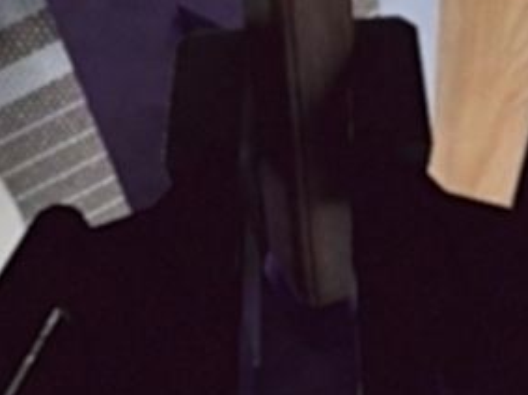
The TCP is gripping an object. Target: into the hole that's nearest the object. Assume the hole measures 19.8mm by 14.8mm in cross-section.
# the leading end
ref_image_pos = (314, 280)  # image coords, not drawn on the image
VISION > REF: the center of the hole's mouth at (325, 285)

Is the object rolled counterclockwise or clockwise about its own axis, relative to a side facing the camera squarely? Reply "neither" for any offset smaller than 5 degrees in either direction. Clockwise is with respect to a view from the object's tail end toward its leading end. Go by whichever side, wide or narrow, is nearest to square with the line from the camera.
counterclockwise
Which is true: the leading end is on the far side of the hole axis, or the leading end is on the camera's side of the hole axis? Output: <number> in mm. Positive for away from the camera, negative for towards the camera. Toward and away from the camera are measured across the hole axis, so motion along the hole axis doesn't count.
-0.3
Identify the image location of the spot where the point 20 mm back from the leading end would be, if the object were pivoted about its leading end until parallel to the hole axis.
(311, 211)
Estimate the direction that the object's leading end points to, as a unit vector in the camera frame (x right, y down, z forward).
[0.07, 0.78, 0.62]
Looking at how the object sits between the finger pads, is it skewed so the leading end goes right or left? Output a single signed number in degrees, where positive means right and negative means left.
0
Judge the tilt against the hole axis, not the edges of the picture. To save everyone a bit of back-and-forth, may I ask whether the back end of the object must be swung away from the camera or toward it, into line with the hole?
Toward
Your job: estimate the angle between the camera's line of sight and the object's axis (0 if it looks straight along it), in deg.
48
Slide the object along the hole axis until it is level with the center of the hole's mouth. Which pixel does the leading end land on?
(315, 287)
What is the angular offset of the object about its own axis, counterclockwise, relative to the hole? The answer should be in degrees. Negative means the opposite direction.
0
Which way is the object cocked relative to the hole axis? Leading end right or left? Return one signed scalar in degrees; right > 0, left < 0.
1
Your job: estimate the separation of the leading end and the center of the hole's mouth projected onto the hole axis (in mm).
2.5
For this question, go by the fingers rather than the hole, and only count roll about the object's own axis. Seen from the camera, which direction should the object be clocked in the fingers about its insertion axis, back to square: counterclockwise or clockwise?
clockwise
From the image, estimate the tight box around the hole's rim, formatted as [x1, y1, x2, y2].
[265, 225, 388, 351]
